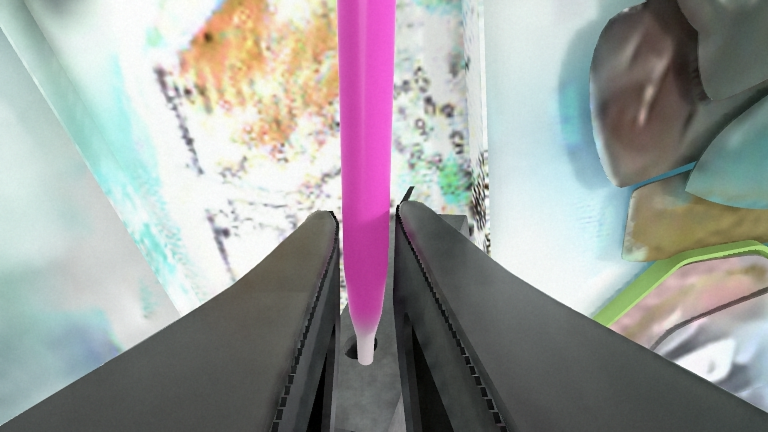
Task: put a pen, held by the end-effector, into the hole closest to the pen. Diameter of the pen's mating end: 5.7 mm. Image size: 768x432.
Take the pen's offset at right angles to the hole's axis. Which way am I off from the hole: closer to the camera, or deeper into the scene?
Closer to the camera.

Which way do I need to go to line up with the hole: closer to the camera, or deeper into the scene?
Deeper into the scene.

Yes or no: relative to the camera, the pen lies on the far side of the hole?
No

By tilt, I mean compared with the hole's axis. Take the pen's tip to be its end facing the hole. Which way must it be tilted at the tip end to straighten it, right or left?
right
